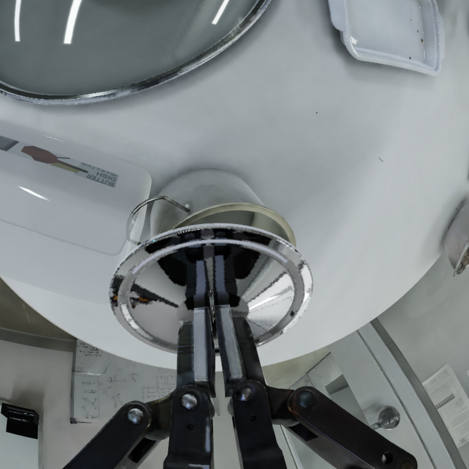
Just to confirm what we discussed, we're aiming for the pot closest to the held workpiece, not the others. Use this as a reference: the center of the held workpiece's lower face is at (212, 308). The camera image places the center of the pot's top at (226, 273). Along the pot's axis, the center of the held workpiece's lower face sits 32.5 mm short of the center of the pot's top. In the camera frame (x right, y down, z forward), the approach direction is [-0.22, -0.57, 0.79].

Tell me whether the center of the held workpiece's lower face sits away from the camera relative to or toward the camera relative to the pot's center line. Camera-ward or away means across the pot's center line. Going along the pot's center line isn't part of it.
Toward
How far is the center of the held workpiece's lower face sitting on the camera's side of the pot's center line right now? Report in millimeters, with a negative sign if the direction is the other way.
14.9
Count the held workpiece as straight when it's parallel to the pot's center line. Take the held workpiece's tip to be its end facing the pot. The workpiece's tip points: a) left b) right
b
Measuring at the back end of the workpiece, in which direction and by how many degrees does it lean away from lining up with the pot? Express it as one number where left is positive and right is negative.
+9°
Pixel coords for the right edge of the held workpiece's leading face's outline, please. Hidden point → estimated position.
(311, 284)
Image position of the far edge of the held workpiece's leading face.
(230, 350)
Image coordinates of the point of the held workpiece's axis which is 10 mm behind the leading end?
(213, 325)
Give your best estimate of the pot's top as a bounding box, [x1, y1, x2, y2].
[147, 203, 296, 320]
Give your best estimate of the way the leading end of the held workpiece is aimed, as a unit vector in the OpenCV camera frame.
[-0.06, -0.59, 0.81]
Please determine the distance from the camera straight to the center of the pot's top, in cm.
15.3 cm
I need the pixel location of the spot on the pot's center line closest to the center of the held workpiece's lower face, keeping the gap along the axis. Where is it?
(242, 314)
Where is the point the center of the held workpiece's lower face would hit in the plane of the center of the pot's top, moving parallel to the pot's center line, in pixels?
(199, 264)
